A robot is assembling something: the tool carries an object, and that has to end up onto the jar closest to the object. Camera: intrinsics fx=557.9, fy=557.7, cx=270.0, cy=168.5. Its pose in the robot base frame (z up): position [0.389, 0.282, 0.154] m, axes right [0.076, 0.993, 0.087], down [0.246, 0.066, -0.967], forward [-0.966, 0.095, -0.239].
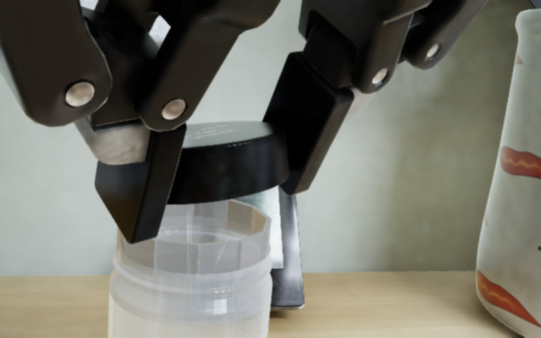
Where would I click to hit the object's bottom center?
[204, 181]
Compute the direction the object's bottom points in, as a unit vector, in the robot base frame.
[0.04, 0.16, -0.99]
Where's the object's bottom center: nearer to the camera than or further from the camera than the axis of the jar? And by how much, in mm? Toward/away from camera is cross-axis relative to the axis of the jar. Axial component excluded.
further, 5 mm
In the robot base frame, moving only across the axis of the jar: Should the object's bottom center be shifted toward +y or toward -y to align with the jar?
-y
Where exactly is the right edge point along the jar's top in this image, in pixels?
[270, 220]
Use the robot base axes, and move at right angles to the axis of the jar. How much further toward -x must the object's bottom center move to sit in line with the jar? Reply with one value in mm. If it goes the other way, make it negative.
-5
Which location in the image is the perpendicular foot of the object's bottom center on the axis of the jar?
[198, 185]
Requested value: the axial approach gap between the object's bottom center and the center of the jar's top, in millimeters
9 mm
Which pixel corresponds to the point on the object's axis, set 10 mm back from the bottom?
[200, 145]
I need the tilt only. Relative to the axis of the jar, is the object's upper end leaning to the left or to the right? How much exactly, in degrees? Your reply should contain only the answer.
left, 9.4 deg
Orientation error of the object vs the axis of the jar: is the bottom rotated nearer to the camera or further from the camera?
nearer
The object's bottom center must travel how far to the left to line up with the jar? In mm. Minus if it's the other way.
2
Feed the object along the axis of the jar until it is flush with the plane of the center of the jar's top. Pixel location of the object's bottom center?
[202, 211]
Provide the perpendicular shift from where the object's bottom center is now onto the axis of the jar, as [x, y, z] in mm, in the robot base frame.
[4.9, -1.6, 0.0]
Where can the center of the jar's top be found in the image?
[196, 216]
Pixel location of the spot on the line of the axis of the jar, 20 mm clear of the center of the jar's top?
[200, 144]
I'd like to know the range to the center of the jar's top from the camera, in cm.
15.4 cm
